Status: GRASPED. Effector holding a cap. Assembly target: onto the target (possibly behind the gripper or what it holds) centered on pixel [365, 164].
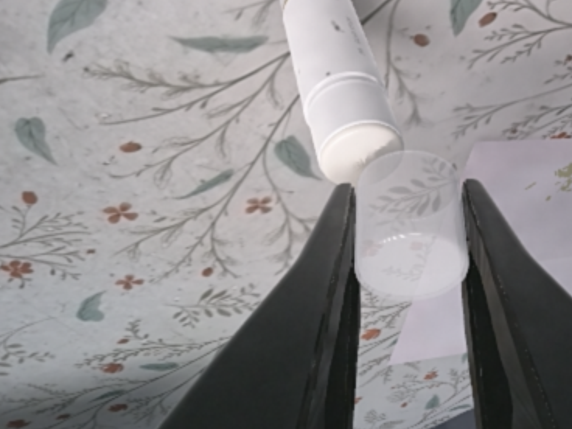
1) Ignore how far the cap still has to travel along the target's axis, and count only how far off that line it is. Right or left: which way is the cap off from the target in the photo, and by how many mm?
Right, 8.7 mm

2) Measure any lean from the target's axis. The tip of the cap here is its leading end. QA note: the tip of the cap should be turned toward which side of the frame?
Left

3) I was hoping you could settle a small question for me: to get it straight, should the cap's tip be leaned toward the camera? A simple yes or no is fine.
Yes

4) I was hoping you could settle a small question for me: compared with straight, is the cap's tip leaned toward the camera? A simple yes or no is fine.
No
